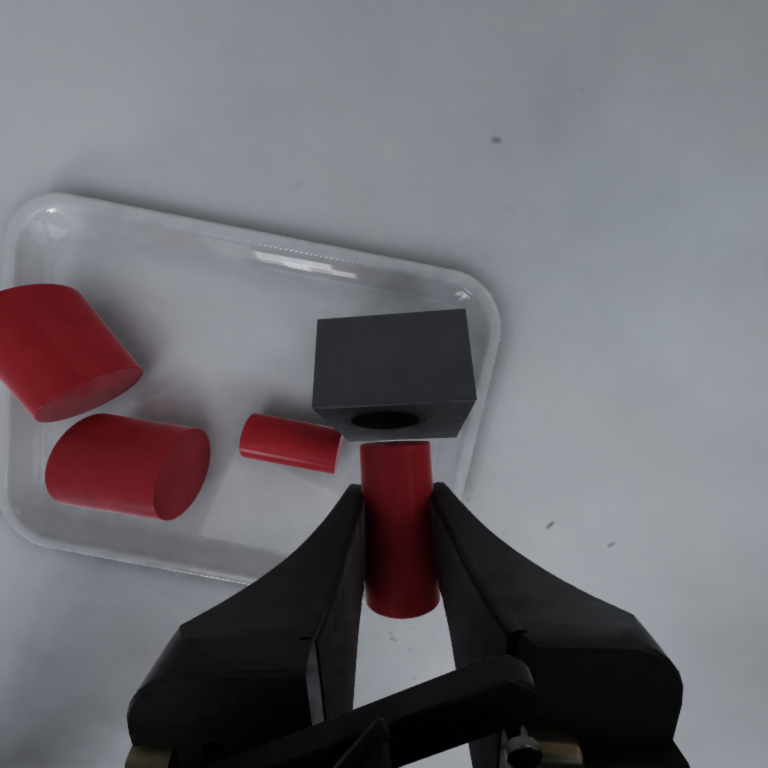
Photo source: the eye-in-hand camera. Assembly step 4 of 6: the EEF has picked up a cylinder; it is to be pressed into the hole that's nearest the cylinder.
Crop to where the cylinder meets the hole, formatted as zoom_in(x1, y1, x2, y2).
zoom_in(230, 320, 570, 660)
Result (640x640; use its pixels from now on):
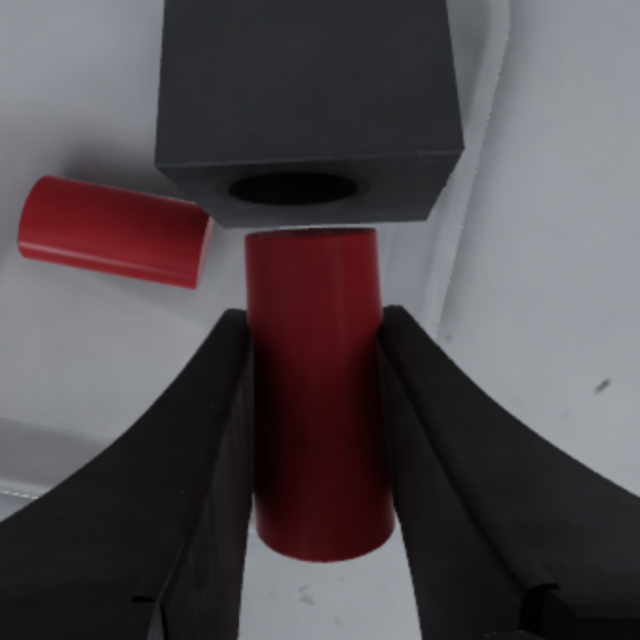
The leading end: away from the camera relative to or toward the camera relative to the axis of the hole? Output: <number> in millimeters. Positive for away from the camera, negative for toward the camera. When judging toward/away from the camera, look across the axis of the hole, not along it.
-3
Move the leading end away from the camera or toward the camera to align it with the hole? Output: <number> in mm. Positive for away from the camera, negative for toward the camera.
+3
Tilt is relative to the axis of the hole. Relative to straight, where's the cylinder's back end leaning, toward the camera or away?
It's leaning away from the camera.
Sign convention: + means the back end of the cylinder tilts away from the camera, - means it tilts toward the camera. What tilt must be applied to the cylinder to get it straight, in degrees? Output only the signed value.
-14
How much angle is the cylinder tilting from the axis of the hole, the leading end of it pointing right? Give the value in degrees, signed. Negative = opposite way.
-1
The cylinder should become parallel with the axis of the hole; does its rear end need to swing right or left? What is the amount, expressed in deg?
left, 1 degree
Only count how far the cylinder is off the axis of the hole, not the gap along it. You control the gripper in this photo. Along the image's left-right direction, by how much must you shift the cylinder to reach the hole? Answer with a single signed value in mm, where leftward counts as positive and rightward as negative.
+3 mm
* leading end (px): (310, 231)
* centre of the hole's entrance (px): (293, 190)
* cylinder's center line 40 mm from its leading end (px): (322, 466)
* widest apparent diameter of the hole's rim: 132 px
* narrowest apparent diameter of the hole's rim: 33 px
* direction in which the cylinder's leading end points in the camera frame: [-0.05, -0.99, 0.12]
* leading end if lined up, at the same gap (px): (294, 234)
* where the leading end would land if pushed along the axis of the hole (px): (308, 186)
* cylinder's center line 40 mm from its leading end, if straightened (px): (318, 485)
